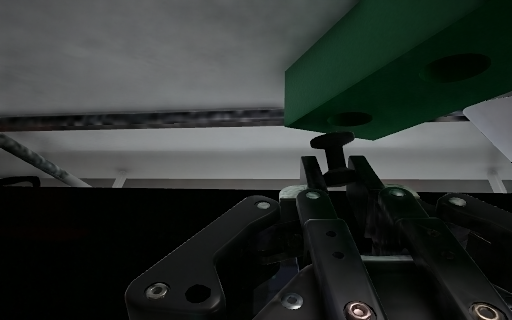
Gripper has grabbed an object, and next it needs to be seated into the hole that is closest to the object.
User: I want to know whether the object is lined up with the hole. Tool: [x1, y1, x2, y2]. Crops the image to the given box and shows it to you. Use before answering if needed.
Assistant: [260, 40, 420, 200]
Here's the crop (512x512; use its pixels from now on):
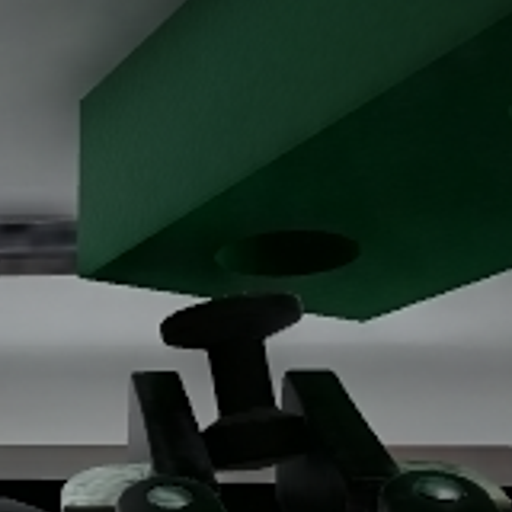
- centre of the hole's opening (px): (287, 255)
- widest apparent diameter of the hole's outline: 145 px
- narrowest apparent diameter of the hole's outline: 45 px
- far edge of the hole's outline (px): (286, 276)
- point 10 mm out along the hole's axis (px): (289, 321)
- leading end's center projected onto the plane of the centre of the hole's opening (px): (227, 247)
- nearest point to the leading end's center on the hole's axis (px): (289, 316)
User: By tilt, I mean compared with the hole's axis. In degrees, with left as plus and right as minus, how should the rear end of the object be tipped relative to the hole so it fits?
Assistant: +9°
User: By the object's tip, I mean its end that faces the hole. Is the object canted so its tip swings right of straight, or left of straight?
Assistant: Left
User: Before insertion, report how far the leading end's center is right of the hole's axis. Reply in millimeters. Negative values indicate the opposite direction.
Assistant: -8.4
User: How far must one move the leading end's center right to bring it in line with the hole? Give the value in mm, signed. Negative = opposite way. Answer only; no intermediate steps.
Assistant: 8.4
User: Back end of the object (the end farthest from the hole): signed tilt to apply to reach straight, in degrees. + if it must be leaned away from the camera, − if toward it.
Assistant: -5°
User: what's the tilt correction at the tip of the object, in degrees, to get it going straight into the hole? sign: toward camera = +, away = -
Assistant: -5°
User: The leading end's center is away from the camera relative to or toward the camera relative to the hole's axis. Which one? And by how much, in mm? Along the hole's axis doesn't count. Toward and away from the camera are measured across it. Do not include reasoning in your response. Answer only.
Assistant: toward, 4.8 mm
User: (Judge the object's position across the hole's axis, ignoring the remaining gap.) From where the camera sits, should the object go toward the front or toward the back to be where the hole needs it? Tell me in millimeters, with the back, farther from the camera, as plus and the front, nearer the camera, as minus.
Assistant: +4.8 mm
